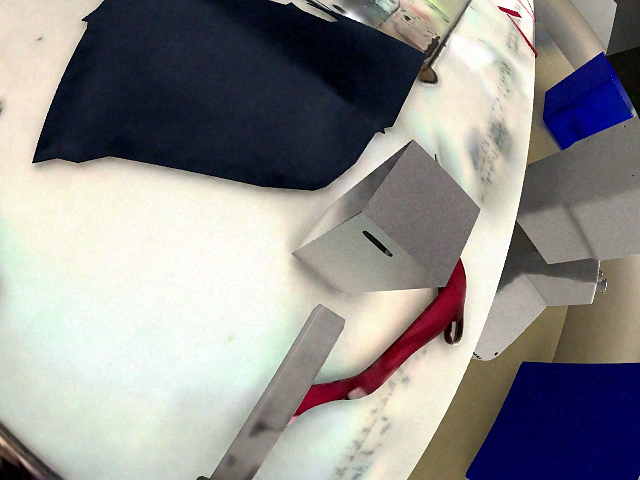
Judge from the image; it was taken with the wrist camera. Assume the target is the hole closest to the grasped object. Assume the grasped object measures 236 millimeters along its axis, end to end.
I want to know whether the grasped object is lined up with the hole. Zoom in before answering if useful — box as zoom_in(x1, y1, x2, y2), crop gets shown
zoom_in(230, 190, 490, 450)
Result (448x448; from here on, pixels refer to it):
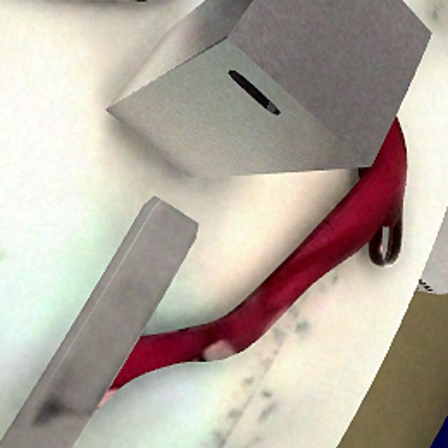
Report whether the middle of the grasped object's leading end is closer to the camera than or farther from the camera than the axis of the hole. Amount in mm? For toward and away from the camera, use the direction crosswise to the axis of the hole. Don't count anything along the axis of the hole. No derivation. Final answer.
0.7 mm farther
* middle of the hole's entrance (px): [254, 92]
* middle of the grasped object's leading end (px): [176, 210]
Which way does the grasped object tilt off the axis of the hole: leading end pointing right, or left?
left
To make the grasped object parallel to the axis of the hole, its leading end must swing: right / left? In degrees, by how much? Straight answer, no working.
5.3° right
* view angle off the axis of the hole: 64.9°
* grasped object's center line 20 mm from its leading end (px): [119, 309]
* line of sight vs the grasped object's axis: 79.5°
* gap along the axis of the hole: 26.7 mm
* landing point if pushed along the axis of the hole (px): [254, 95]
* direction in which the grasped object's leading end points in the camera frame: [0.49, -0.79, 0.36]
